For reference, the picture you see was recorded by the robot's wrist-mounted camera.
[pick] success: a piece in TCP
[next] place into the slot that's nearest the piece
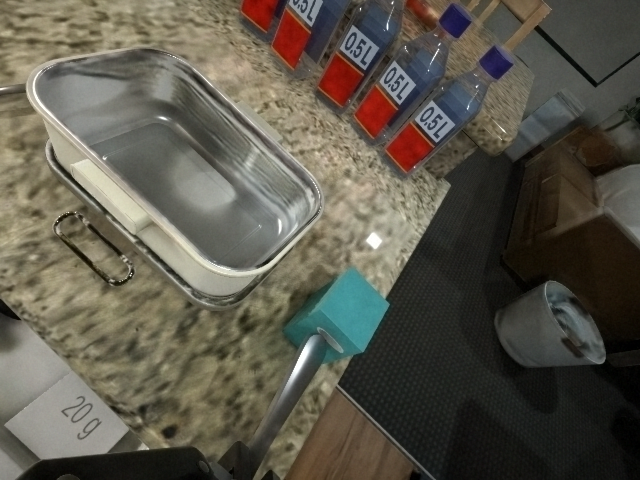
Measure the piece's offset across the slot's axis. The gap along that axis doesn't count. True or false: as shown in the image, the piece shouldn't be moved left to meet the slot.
True

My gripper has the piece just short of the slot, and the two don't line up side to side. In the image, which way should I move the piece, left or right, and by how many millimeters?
Right, 7 mm

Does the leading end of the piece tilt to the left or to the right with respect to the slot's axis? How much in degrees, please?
Left, 3.8 degrees

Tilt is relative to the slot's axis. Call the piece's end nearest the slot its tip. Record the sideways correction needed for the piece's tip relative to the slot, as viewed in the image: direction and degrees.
Right, 3.8°

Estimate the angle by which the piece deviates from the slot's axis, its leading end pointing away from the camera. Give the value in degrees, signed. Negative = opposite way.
13.3

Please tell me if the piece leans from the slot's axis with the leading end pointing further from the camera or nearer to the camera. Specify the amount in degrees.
Further, 13.3 degrees

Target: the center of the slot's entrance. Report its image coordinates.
(330, 340)

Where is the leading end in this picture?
(321, 335)

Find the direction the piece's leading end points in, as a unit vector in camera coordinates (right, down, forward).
[0.40, -0.41, 0.82]

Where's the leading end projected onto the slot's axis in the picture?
(329, 341)
